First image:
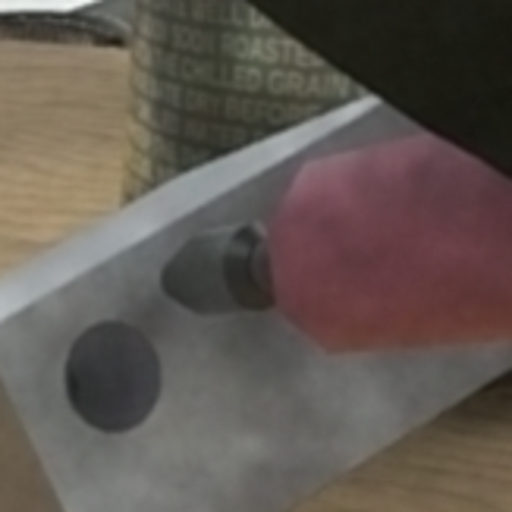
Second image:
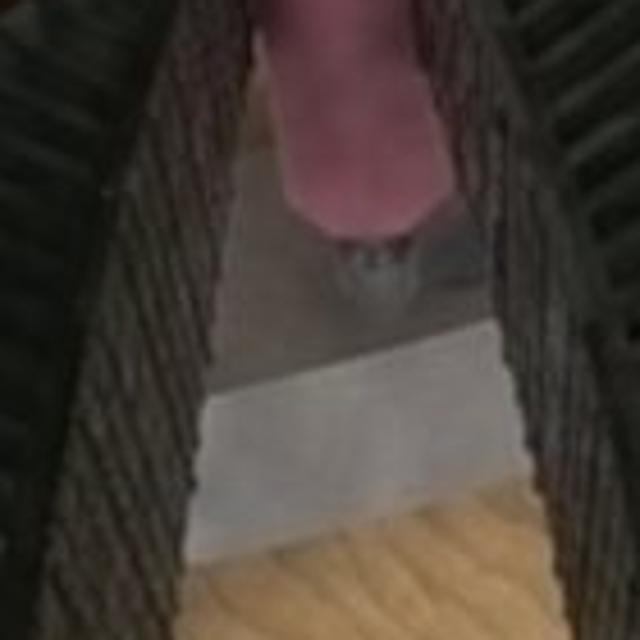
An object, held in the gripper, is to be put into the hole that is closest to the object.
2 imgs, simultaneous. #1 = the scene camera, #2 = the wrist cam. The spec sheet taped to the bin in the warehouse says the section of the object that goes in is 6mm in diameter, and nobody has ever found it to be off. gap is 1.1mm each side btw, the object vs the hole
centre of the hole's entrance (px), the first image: (113, 377)
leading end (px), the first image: (176, 279)
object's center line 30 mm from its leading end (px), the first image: (490, 230)
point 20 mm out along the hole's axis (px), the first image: (285, 336)
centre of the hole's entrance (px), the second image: (454, 250)
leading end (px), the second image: (382, 307)
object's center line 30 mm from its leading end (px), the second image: (357, 70)
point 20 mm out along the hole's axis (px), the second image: (451, 117)
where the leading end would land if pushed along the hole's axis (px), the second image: (382, 313)
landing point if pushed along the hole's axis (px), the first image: (168, 281)

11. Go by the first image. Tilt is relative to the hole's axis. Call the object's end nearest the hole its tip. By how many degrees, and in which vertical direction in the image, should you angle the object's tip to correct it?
5° down

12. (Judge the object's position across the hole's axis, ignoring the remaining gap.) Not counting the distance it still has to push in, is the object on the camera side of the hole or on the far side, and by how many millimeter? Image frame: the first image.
On the far side, 6.3 mm.

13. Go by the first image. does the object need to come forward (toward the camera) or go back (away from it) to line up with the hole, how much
forward, 6.3 mm

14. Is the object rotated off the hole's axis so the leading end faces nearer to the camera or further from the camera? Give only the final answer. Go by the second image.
nearer

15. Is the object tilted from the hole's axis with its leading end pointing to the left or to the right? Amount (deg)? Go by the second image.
right, 1°

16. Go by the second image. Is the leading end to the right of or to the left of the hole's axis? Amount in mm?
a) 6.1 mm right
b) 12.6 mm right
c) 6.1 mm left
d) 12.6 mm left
c

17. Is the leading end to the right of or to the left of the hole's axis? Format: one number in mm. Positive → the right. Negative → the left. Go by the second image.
-6.1
